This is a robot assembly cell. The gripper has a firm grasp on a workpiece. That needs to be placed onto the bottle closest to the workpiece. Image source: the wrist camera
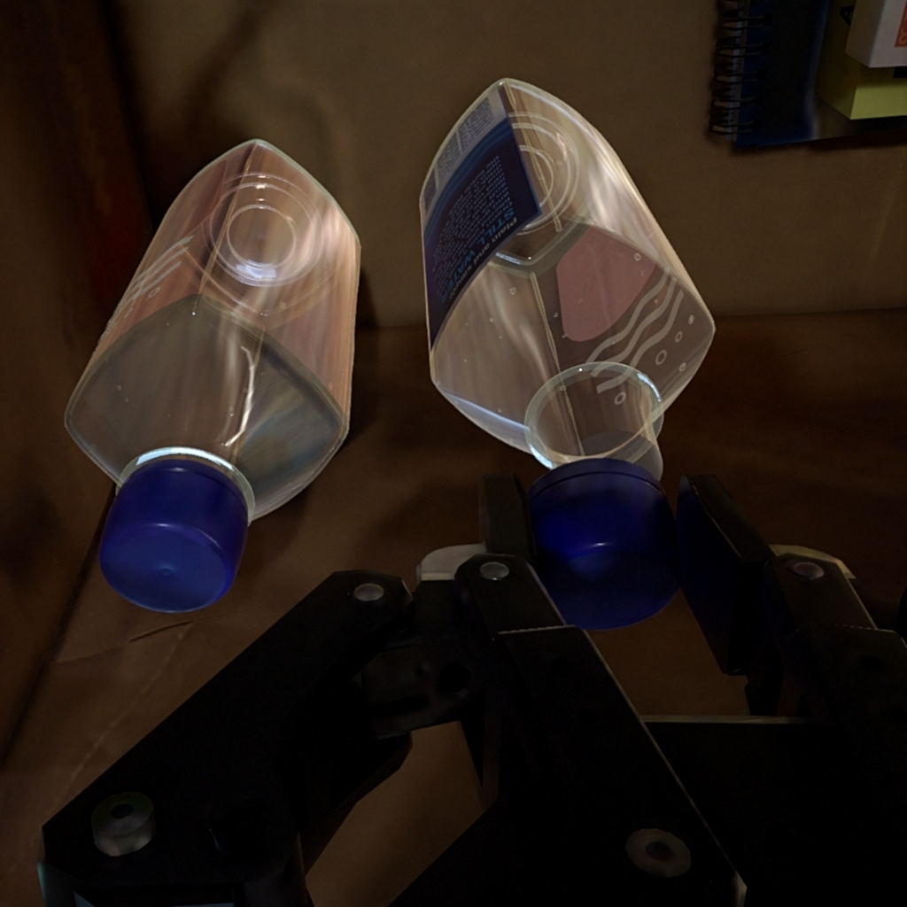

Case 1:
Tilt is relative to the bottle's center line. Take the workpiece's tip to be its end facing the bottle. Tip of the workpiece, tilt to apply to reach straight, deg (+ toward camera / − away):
-6°
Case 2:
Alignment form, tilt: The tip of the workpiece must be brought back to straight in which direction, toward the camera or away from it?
The tip must be brought back 6° away from the camera.
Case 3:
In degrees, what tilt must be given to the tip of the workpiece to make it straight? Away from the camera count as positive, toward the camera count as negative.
+6°
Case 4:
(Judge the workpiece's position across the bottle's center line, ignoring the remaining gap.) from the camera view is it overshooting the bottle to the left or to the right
to the left
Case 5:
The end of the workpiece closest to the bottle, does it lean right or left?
It leans right.
